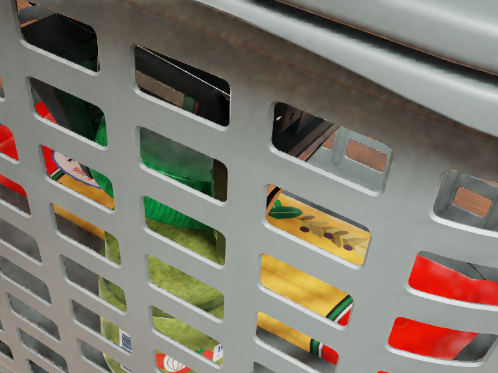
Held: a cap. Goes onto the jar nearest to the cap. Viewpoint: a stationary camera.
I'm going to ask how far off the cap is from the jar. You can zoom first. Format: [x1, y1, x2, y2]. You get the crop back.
[0, 73, 300, 373]
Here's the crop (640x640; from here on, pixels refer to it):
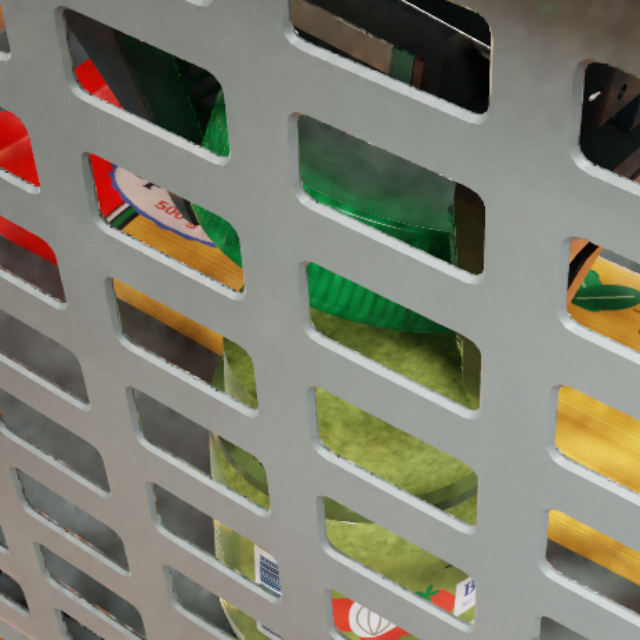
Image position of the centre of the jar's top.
[375, 330]
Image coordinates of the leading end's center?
[362, 230]
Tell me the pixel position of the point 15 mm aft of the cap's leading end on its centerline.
[385, 163]
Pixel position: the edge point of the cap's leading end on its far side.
[358, 150]
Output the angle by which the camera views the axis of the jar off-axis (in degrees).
48 deg
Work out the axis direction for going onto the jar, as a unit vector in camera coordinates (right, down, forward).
[-0.09, 0.78, 0.62]
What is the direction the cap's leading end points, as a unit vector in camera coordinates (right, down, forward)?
[-0.34, 0.83, 0.44]
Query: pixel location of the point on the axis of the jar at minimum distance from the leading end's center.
[378, 238]
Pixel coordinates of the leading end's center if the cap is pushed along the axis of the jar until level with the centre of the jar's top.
[360, 321]
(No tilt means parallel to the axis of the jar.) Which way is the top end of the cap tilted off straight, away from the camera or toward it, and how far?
Away from the camera, 10 degrees
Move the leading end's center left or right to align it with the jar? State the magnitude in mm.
right, 3 mm
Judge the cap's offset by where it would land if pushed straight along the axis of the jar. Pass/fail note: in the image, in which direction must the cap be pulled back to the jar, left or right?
Right
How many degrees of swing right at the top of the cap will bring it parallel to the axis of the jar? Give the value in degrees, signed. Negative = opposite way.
-16
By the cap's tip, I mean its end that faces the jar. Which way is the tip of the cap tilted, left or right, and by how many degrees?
Left, 16 degrees
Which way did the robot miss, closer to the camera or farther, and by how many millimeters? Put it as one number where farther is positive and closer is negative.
+3 mm
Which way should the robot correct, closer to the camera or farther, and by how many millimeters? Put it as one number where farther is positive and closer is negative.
-3 mm
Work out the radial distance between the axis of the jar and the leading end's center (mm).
4 mm
